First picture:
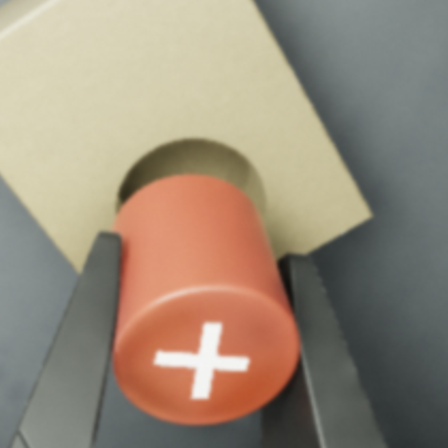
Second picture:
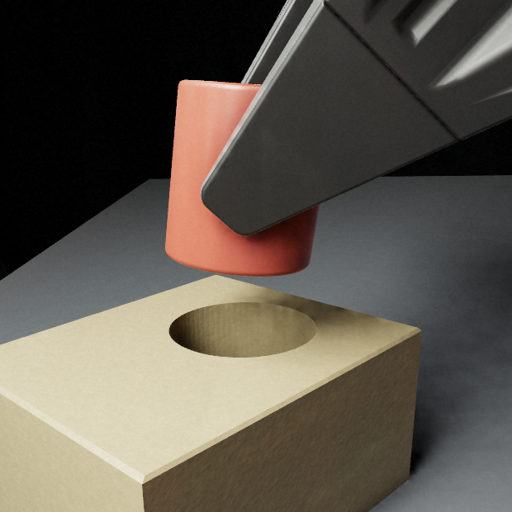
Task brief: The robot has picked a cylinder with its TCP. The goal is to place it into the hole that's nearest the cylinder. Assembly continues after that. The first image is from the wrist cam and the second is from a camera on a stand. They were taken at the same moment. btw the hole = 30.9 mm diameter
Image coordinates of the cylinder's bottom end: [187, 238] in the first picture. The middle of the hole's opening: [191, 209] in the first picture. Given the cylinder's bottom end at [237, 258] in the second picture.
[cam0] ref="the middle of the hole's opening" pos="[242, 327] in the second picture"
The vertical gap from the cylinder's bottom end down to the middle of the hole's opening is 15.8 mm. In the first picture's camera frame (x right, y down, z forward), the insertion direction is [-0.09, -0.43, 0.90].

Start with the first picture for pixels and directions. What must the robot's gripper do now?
Swing the cylinder's back end 7 degrees toward the camera, pivoting on its leading end. Move the cylinder 0.0023 m right and 0.0022 m away from the camera. Then slide it straight in.
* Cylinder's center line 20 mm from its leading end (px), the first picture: [201, 308]
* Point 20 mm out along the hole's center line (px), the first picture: [204, 256]
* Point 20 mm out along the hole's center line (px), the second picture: [240, 233]
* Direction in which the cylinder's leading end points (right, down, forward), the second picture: [-0.07, 0.94, 0.32]
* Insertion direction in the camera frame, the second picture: [0.04, 0.94, 0.35]
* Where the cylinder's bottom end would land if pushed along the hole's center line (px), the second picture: [238, 332]
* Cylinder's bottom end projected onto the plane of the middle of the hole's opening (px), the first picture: [178, 202]
